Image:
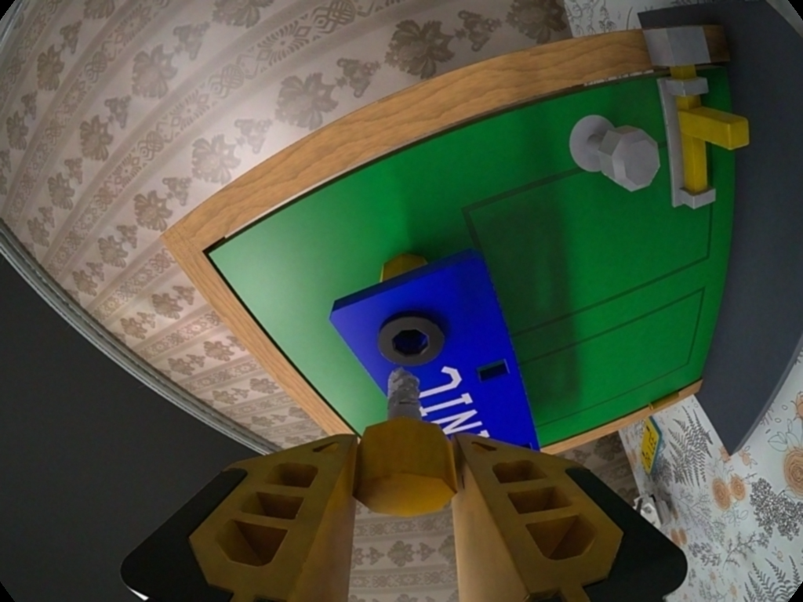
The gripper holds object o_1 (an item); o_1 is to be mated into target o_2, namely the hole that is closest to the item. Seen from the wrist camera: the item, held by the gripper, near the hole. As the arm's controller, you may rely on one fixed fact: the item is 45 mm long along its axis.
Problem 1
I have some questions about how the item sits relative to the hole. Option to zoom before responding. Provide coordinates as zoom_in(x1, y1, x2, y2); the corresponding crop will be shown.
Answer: zoom_in(290, 300, 480, 490)
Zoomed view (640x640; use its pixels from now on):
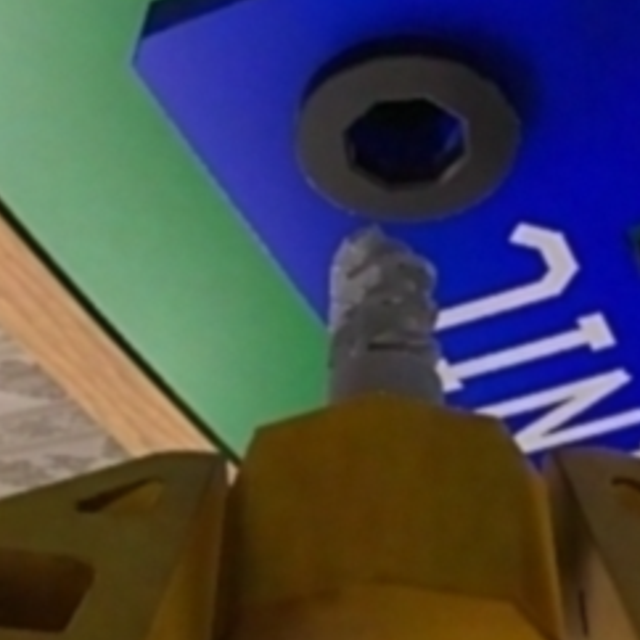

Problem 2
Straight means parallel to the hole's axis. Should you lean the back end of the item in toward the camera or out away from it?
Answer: away

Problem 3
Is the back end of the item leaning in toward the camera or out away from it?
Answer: toward

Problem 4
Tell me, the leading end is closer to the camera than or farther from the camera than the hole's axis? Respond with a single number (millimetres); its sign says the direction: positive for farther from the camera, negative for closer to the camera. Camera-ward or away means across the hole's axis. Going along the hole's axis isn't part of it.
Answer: 3.2

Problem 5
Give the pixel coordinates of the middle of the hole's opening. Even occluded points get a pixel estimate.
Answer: [406, 145]

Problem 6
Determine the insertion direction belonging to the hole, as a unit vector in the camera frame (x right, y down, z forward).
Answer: [0.00, -0.57, 0.82]

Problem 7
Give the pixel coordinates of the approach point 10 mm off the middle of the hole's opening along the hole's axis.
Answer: [408, 213]

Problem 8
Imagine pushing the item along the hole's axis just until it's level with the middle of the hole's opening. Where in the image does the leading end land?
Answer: [382, 168]

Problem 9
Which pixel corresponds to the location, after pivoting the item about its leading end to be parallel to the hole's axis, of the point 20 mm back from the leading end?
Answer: [383, 424]
